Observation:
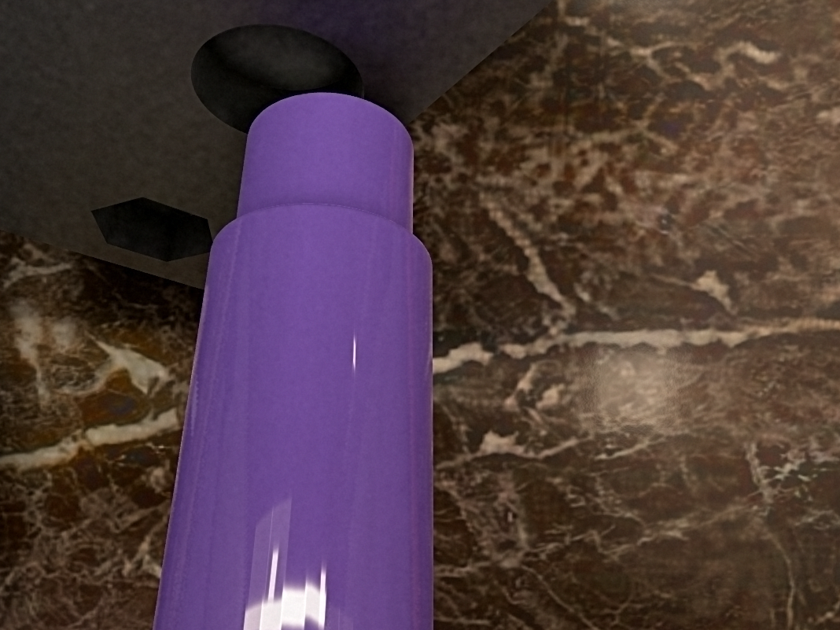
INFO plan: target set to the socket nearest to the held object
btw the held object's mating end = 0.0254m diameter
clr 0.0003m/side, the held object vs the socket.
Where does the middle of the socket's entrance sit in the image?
[278, 88]

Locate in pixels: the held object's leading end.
[331, 144]

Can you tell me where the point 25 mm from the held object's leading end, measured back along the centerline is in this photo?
[320, 290]

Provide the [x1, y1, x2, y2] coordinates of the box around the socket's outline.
[191, 24, 363, 141]

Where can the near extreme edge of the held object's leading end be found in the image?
[339, 88]

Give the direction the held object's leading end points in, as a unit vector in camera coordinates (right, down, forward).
[0.03, -0.92, 0.40]

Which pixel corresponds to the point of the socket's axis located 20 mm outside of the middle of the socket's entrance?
[266, 201]

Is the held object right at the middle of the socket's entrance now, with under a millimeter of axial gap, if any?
No

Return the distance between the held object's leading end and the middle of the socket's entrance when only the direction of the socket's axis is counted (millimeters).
6.8

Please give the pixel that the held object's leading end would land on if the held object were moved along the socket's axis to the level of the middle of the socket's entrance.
[334, 108]

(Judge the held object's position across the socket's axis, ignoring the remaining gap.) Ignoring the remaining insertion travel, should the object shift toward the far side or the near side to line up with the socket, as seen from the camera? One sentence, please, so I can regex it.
It should shift toward the near side.

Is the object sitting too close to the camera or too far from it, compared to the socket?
Too far

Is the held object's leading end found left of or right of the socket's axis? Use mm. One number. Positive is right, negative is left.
8.7

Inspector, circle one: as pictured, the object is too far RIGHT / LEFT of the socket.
Right

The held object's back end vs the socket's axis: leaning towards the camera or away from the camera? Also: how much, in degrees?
0°

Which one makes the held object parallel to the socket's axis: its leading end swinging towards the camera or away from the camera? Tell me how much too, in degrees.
0°
